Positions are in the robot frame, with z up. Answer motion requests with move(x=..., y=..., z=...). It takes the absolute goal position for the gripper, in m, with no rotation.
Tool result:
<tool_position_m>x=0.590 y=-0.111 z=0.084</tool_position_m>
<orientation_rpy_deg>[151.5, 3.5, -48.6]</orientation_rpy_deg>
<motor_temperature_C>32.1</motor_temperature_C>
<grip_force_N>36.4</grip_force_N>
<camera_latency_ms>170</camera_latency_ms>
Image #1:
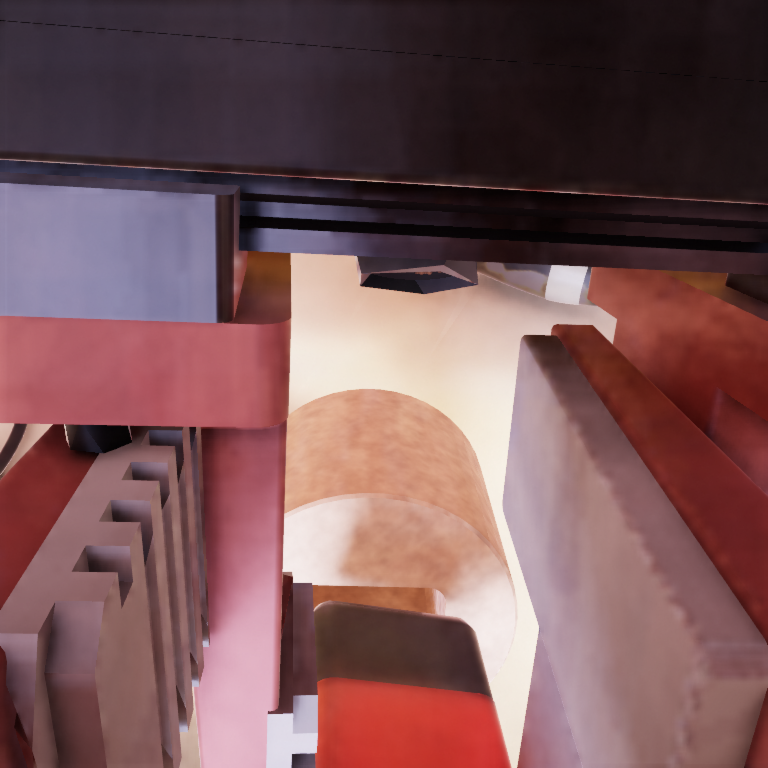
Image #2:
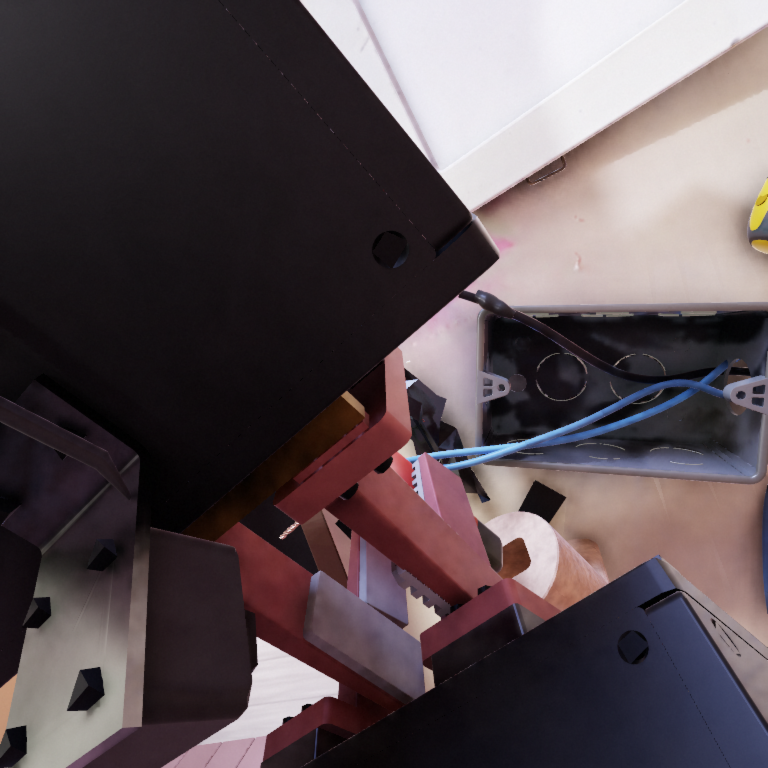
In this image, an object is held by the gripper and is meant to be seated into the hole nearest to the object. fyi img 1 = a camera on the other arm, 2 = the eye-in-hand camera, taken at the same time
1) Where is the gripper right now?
x=0.590 y=-0.111 z=0.084
